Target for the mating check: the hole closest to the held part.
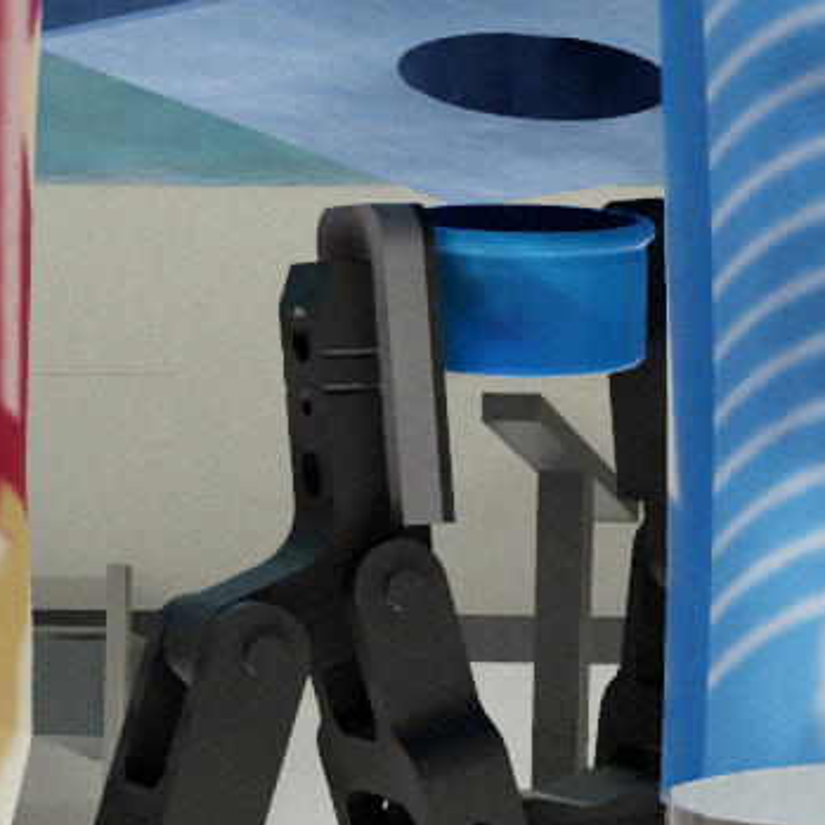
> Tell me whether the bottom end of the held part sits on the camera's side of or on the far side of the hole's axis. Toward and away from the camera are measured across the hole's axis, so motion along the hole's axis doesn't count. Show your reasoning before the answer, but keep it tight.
Leading end at [522, 215], hole at [536, 78]
Gap along the axis ≈ 16.2 mm
Pushed straight in, it lands at [525, 83]
Its miss has a component of 6.2 px away from the camera
Scale that way ≈ 2.51 px/mm
Offset = 6.2 / 2.51 = 2.5 mm
So: Far side
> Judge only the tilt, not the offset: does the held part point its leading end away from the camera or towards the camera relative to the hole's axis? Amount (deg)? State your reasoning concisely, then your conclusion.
If it were straight, the held part would be seen about 75° from end-on
It's seen about 95° from end-on
Its back end leans 95 - 75 = 20° away from the camera, so its leading end points towards the camera
So: 20 deg towards
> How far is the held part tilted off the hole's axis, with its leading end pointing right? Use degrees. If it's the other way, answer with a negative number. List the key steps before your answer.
Leading end at [522, 215]
10 mm back along its center line: [523, 298]
If it were straight, that would be at [520, 296]
The difference has a component of 3.2 px right
At about 8.19 px/mm, that's 3.2 / 8.19 = 0.4 mm
Its back end leans asin(0.4 / 10) = 2° that way, so its leading end points left
So: -2
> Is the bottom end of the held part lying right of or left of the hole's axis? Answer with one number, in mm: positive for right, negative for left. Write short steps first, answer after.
Leading end at [522, 215], hole at [536, 78]
Gap along the axis ≈ 16.2 mm
Pushed straight in, it lands at [525, 83]
Its miss has a component of 11.0 px left
Scale that way ≈ 8.25 px/mm
Offset = 11.0 / 8.25 = 1.3 mm
So: -1.3
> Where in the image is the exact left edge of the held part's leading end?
[386, 212]
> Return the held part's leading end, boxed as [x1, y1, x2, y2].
[388, 202, 655, 228]
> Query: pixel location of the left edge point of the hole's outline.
[395, 68]
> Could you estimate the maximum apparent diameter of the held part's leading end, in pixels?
266
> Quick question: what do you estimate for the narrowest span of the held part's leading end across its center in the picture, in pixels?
25
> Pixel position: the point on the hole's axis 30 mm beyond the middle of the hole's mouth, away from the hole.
[531, 323]
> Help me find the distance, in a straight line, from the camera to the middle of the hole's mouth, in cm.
43.3 cm
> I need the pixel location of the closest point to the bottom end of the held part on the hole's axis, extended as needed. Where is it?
[533, 210]
